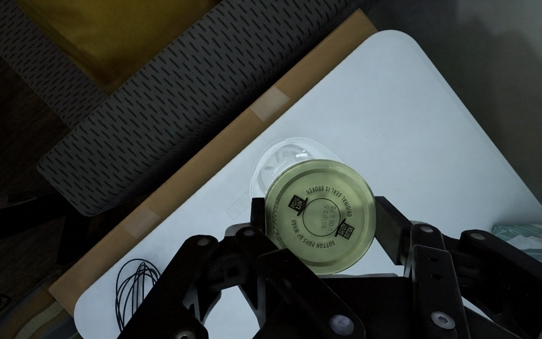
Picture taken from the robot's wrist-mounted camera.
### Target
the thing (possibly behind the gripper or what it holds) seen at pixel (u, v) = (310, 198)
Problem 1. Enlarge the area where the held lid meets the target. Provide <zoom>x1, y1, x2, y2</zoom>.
<zoom>200, 100, 390, 290</zoom>
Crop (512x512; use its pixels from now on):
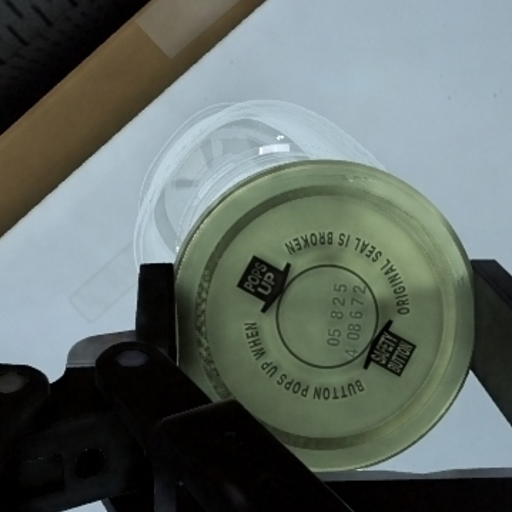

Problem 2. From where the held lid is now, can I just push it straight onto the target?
No. Swing the held lid's tail end 5° down in the image, pivoting on its leading end. Move the held lid 2.2 mm right and 2.8 mm up in the image. Then guide it straight on.
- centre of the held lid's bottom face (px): [315, 309]
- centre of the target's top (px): [296, 265]
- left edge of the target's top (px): [185, 266]
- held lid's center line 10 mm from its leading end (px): [325, 317]
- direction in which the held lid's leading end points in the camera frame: [-0.05, 0.00, 1.00]
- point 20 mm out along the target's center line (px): [311, 282]
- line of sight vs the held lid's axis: 15°
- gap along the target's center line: 34.8 mm
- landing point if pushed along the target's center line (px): [288, 275]
